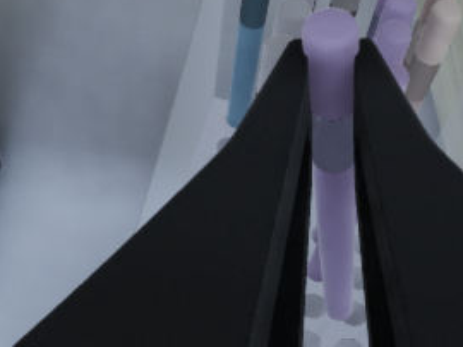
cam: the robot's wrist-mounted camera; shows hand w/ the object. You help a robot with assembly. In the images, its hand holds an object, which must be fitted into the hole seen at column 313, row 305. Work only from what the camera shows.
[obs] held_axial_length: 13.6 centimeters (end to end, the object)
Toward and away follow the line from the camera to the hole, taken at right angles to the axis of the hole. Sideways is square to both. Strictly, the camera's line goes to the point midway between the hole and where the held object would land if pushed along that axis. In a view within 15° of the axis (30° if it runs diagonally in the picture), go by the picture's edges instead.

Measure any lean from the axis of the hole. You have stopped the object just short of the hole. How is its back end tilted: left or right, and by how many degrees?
Left, 10°

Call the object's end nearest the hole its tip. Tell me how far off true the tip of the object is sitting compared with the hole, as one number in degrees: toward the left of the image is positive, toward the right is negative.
-10°

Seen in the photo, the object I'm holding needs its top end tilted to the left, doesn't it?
No

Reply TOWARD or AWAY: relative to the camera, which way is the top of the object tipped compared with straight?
TOWARD

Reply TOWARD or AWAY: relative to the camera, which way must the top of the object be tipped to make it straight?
AWAY

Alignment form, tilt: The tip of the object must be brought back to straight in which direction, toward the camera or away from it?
The tip must be brought back 6° toward the camera.

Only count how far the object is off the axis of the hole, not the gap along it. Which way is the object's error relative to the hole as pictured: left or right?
Right
